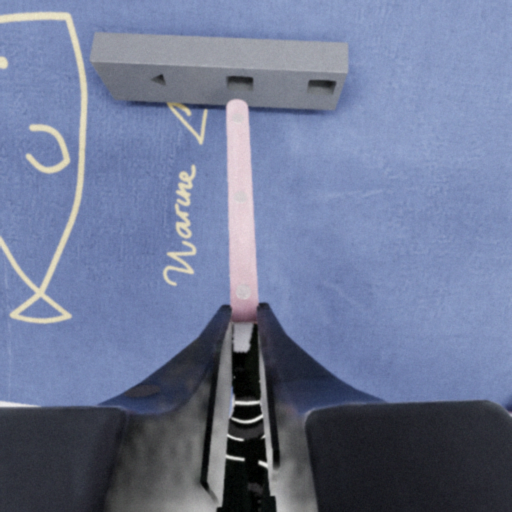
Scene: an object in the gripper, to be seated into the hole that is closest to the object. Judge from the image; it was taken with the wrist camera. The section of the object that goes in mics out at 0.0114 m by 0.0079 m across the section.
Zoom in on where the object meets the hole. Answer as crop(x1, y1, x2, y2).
crop(140, 0, 320, 180)
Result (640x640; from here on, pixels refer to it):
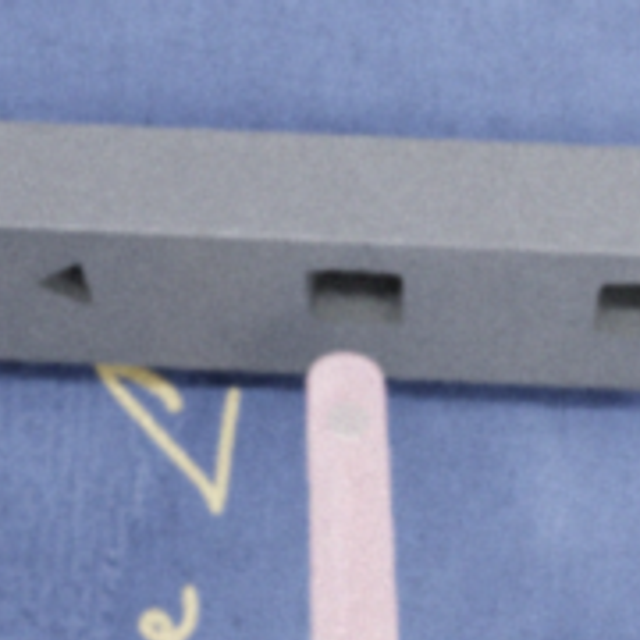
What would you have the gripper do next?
Tilt the object's back end 5° left and 8° away from the camera, pivoting on its leading end. Twist it 6° counterclockwise, as seen from its back end. Move the object 8 mm away from the camera. Then push it straight in.
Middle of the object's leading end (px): [344, 370]
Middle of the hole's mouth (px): [355, 298]
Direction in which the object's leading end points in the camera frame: [-0.05, -0.94, 0.34]
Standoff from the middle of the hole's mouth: 19 mm
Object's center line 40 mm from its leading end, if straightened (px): [323, 614]
